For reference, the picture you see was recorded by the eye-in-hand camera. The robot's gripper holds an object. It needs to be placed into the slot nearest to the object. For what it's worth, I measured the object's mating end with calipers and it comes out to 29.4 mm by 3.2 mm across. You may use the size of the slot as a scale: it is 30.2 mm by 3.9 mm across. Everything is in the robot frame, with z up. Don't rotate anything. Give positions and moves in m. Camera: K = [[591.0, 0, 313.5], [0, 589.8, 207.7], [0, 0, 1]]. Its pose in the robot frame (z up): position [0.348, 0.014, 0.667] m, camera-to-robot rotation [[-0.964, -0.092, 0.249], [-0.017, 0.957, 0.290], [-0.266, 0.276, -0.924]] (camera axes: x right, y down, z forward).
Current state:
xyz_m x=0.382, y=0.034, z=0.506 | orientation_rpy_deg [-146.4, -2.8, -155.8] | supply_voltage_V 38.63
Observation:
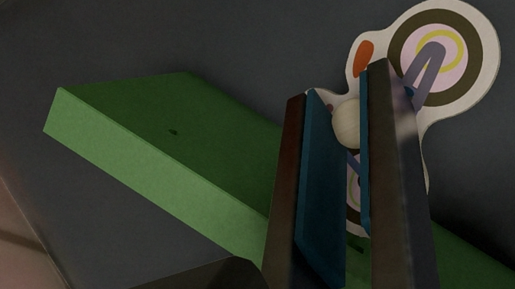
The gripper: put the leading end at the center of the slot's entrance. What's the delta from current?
x=0.007, y=-0.001, z=0.002
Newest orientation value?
[-146.4, -2.8, -155.8]
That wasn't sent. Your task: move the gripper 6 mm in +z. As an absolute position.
x=0.382, y=0.034, z=0.512
